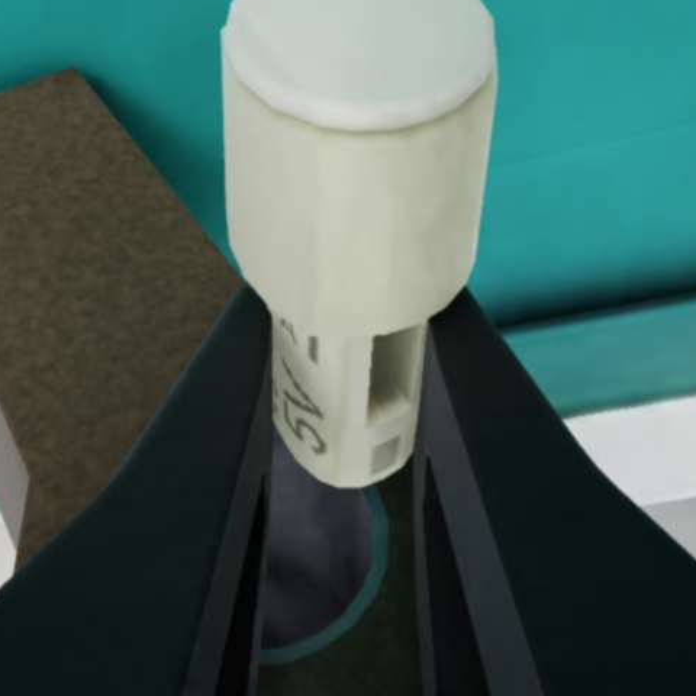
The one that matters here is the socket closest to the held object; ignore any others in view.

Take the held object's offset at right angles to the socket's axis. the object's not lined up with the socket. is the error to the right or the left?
to the right
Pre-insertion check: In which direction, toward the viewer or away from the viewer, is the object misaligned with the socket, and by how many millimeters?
Toward the viewer, 2 mm
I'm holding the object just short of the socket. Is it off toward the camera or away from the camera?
It's off toward the camera.
